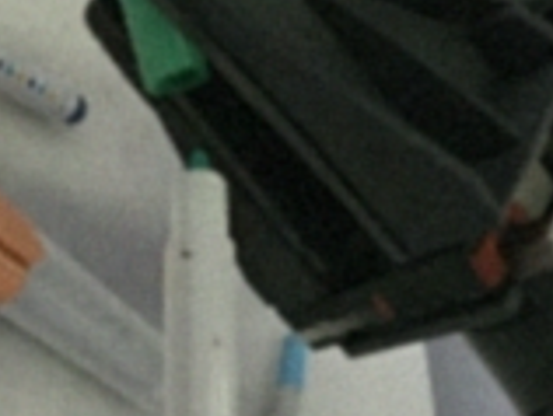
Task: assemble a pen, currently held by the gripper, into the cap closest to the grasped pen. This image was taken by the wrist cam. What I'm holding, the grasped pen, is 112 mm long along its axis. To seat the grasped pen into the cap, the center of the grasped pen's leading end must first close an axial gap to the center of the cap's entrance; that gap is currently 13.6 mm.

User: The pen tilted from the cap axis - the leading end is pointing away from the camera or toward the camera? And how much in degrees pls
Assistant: Away, 14 degrees
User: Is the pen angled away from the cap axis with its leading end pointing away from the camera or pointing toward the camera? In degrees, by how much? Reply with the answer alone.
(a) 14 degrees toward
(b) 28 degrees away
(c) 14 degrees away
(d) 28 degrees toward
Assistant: c
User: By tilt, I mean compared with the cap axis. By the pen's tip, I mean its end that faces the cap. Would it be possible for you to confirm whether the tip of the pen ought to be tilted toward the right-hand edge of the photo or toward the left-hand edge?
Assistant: It ought to be tilted toward the left-hand edge.
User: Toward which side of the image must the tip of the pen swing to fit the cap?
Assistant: Left
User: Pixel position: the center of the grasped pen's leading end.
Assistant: [198, 150]
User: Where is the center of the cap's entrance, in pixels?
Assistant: [178, 81]
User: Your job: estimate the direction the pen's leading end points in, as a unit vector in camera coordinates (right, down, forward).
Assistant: [0.01, -0.96, 0.28]
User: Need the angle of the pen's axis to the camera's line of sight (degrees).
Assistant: 61 degrees
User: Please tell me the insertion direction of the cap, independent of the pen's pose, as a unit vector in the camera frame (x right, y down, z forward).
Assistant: [-0.24, -0.97, 0.08]
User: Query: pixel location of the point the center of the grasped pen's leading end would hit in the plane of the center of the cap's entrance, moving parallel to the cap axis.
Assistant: [179, 84]
